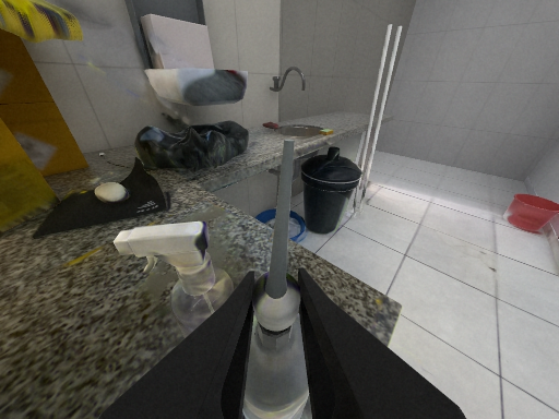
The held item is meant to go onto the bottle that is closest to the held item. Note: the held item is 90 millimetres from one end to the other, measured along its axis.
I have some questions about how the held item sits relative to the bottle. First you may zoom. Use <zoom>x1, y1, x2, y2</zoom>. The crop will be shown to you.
<zoom>150, 200, 320, 370</zoom>
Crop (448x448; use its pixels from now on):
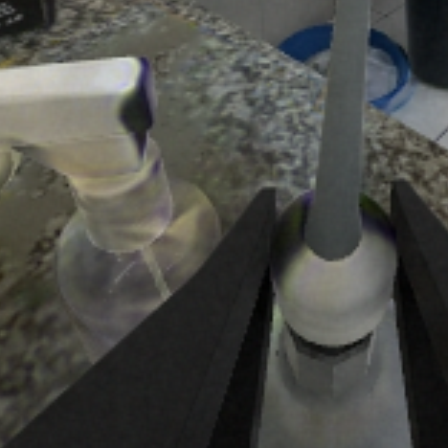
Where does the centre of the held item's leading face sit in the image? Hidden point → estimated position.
[333, 280]
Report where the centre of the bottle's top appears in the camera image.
[330, 313]
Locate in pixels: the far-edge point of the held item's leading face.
[334, 223]
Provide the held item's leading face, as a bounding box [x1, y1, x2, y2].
[275, 224, 391, 346]
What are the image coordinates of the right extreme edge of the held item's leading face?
[391, 281]
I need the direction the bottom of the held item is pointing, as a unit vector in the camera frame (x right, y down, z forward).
[-0.01, 0.72, 0.69]
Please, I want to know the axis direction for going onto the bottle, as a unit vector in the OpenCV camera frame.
[-0.03, 0.83, 0.55]
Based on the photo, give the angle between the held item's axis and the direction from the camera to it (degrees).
20
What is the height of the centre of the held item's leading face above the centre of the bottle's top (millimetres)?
4.0
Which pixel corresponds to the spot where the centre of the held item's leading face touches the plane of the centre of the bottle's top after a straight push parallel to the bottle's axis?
[333, 290]
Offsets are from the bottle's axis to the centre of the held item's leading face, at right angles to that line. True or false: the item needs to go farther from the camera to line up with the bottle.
False
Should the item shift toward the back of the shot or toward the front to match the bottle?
Toward the front
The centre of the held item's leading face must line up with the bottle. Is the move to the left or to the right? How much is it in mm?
0.3 mm left
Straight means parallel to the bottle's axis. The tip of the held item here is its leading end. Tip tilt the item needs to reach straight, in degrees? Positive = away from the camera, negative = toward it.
-10°
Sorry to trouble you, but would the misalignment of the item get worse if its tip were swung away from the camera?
Yes
